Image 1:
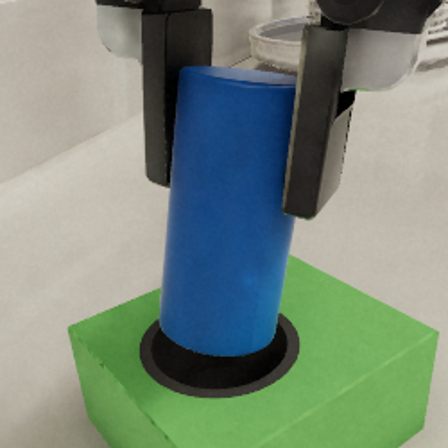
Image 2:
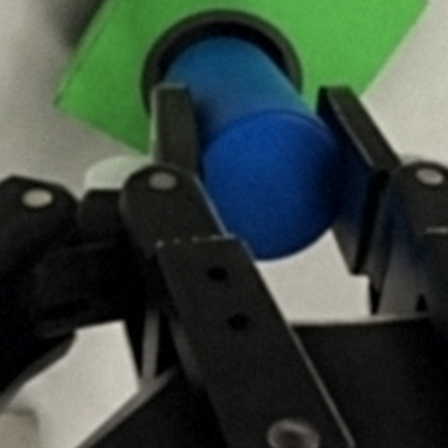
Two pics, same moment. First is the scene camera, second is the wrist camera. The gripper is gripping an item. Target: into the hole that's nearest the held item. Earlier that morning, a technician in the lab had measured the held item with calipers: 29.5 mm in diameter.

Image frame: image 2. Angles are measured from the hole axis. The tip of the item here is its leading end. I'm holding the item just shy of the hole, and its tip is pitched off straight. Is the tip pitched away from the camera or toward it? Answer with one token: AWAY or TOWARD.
AWAY

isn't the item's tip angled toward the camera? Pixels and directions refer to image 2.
no

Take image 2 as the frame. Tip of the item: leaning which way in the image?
Left

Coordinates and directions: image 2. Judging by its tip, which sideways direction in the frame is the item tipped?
Left
